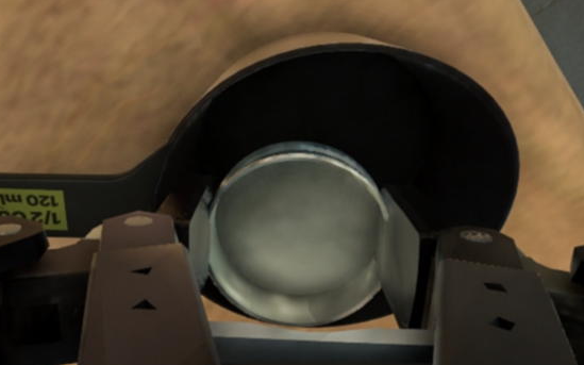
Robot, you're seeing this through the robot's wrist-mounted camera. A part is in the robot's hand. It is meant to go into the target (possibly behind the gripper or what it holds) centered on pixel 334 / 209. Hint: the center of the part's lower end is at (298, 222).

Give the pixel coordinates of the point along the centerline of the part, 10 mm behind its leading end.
(297, 242)

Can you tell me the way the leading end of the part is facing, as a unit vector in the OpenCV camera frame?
[0.06, -0.46, 0.89]

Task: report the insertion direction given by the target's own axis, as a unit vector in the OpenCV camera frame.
[-0.08, -0.56, 0.82]

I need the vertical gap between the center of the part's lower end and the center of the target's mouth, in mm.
4 mm

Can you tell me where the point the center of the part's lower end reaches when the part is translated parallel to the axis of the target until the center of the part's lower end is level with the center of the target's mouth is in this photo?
(295, 213)

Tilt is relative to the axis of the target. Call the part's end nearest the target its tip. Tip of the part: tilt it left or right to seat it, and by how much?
Left by 6°

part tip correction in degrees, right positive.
-6

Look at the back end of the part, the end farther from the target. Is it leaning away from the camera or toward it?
Toward it

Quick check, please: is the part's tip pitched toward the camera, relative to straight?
No
